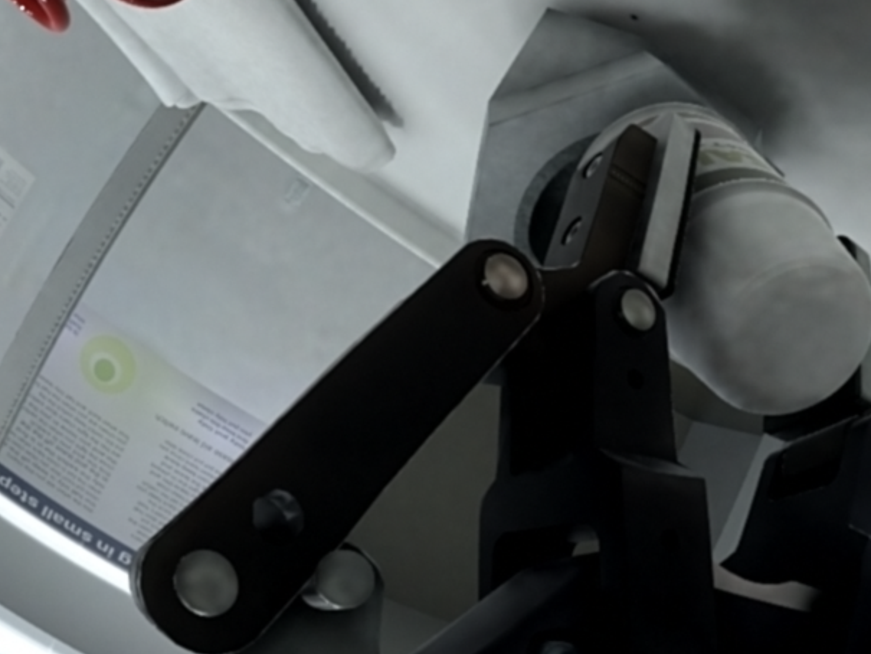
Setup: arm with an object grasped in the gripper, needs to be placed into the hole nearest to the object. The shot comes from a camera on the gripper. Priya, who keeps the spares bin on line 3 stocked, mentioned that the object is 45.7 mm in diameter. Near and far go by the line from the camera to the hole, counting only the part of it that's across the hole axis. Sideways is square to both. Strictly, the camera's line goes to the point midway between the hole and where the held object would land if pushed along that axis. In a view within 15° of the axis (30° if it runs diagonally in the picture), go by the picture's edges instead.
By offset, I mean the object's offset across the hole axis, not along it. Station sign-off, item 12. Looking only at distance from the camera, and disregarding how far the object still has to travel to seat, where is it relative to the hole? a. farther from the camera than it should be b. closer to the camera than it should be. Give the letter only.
b

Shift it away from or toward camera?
Away

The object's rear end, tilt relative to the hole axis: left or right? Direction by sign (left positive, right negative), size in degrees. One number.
-3

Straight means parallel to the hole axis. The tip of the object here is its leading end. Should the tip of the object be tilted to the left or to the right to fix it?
The tip should be tilted to the right.
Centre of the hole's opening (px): (624, 236)
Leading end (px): (667, 199)
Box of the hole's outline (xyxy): [528, 143, 717, 320]
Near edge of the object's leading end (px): (621, 116)
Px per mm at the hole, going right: 4.2
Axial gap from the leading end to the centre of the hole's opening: 5 mm
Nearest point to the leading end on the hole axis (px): (629, 244)
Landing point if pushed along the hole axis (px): (662, 191)
